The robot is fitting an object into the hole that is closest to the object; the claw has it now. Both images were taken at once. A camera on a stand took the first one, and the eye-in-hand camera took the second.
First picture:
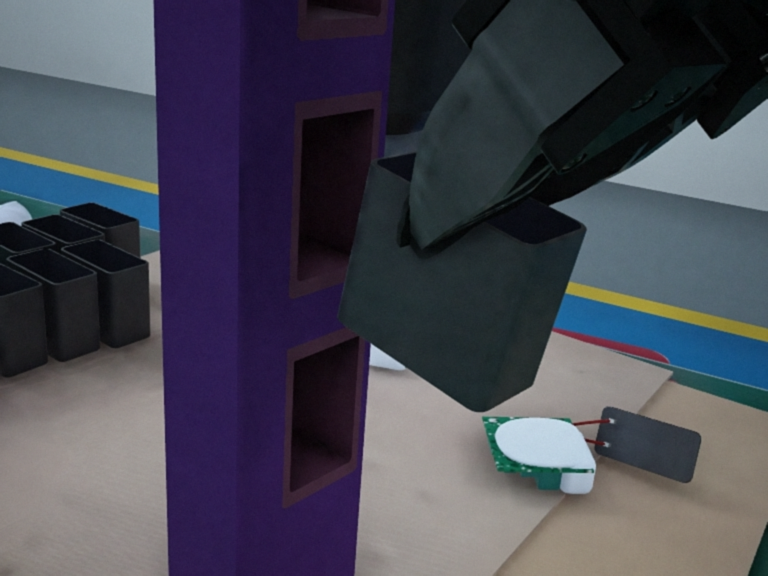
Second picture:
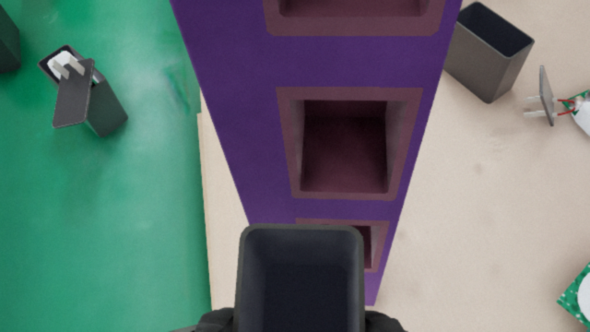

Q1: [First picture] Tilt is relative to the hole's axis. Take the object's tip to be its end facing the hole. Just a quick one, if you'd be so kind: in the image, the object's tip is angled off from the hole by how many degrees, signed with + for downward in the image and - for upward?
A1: -8°
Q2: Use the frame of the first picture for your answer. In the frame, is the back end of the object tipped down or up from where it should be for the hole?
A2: down
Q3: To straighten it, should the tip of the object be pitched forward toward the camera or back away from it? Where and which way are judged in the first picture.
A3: The tip should be pitched back away from the camera.
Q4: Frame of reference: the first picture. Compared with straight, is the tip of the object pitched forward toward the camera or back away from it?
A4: The tip is pitched forward toward the camera.
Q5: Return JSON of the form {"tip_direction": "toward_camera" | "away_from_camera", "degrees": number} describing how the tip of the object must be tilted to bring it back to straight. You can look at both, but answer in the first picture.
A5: {"tip_direction": "away_from_camera", "degrees": 5}
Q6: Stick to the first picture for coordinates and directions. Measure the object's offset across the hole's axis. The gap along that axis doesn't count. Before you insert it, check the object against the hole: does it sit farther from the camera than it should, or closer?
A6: Closer
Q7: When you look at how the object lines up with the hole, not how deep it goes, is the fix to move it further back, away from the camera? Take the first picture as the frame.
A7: Yes
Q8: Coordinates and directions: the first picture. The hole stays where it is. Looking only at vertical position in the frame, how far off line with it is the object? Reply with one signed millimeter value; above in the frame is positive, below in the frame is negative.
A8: -6.1 mm
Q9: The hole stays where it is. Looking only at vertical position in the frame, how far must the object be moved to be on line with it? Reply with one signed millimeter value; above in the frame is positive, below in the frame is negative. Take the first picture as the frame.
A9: +6.1 mm
